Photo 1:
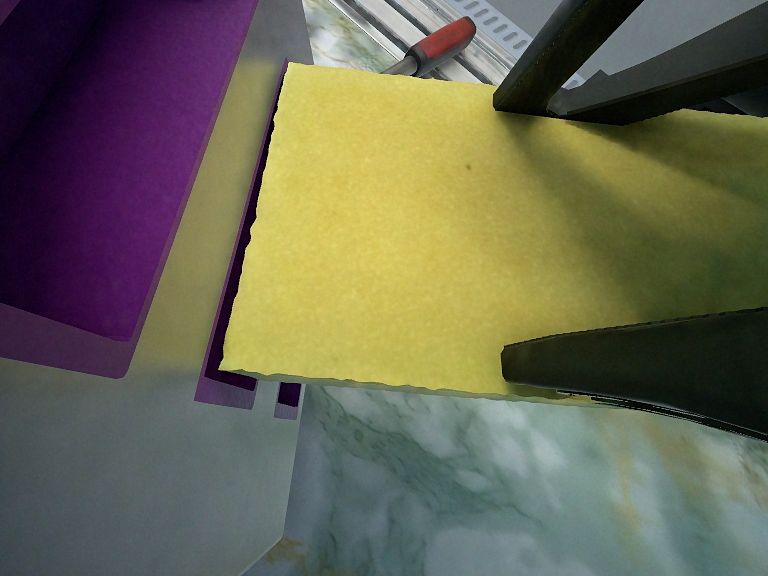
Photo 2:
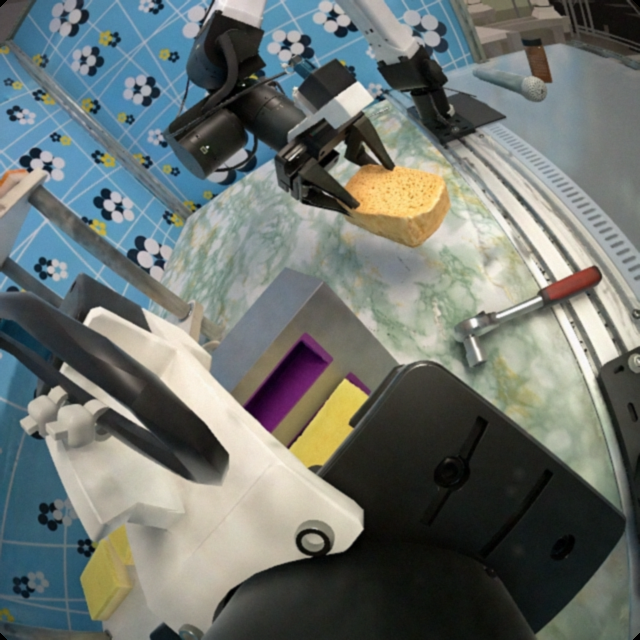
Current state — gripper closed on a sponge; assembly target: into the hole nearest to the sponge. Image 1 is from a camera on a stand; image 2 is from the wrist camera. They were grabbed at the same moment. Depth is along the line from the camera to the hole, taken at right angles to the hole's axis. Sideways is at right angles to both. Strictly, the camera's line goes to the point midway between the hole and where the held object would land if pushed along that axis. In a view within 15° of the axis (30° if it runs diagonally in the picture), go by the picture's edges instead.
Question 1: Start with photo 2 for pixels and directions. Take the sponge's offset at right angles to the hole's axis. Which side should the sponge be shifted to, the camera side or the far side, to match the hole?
The far side, 2 mm.

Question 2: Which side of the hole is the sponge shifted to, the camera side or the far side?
The camera side, 2 mm.

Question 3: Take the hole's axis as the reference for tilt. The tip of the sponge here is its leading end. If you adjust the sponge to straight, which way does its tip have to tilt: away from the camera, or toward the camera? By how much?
Away from the camera, 4 degrees

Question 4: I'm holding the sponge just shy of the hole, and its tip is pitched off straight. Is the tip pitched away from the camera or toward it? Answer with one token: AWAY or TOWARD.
TOWARD

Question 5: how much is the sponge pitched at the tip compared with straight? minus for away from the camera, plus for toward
+4°

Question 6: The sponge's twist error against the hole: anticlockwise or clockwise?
The twist error is anticlockwise.

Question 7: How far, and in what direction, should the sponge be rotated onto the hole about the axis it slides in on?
3 degrees clockwise
